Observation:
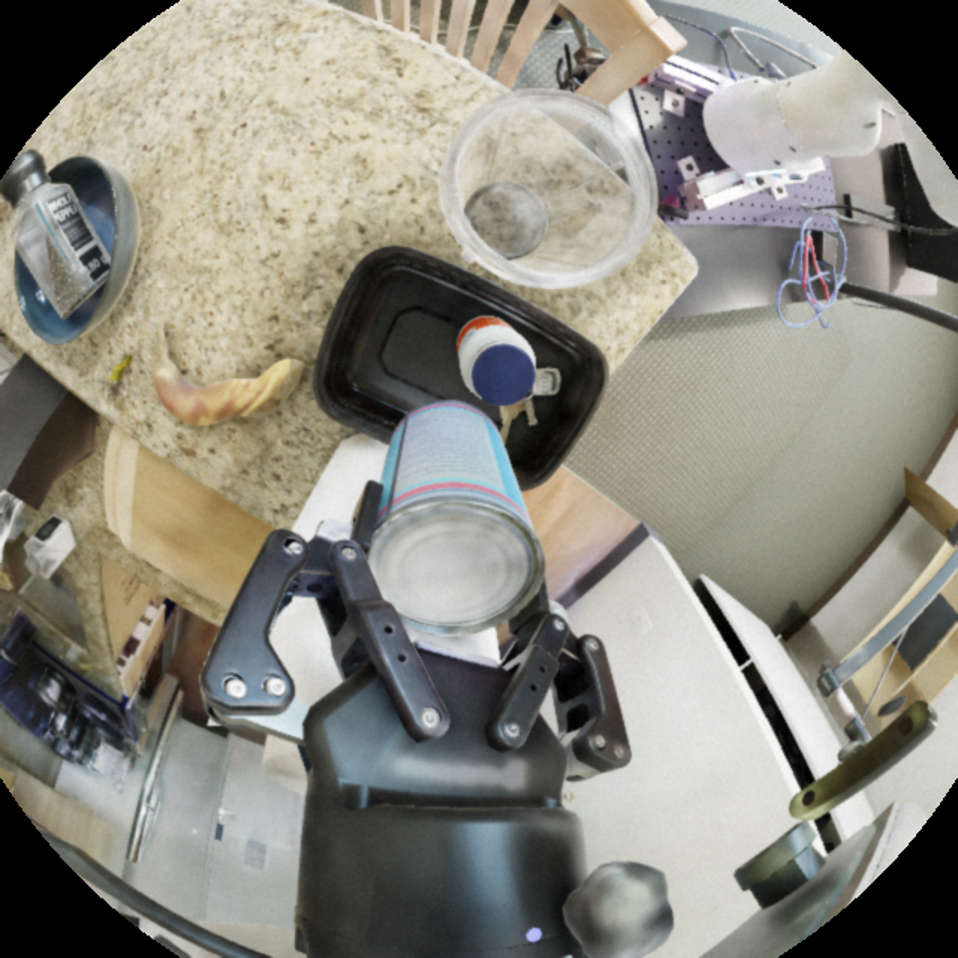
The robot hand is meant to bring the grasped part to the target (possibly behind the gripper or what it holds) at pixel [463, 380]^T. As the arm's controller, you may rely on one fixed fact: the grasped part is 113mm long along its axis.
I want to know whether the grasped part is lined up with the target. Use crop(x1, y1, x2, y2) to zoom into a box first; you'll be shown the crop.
crop(180, 120, 710, 650)
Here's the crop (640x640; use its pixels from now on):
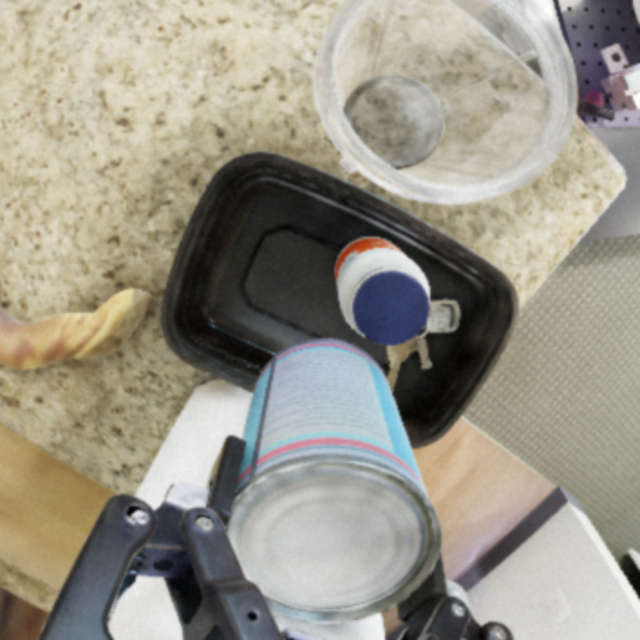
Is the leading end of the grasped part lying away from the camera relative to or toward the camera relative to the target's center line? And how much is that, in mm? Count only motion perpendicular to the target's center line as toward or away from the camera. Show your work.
Leading end at (321, 402), target at (342, 314)
Gap along the axis ≈ 71.1 mm
Pushed straight in, it lands at (320, 353)
Its miss has a component of 37.5 px away from the camera
Scale that way ≈ 1.44 px/mm
Offset = 37.5 / 1.44 = 26.0 mm
Answer: 26.0 mm away
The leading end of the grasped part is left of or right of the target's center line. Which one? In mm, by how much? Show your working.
Leading end at (321, 402), target at (342, 314)
Gap along the axis ≈ 71.1 mm
Pushed straight in, it lands at (320, 353)
Its miss has a component of 25.3 px left
Scale that way ≈ 1.53 px/mm
Offset = 25.3 / 1.53 = 16.5 mm
Answer: 16.5 mm left
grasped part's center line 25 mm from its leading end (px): (322, 424)
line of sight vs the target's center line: 16°
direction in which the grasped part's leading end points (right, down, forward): [-0.09, -0.50, 0.86]
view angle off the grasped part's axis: 26°
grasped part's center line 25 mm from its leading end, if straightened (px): (322, 425)
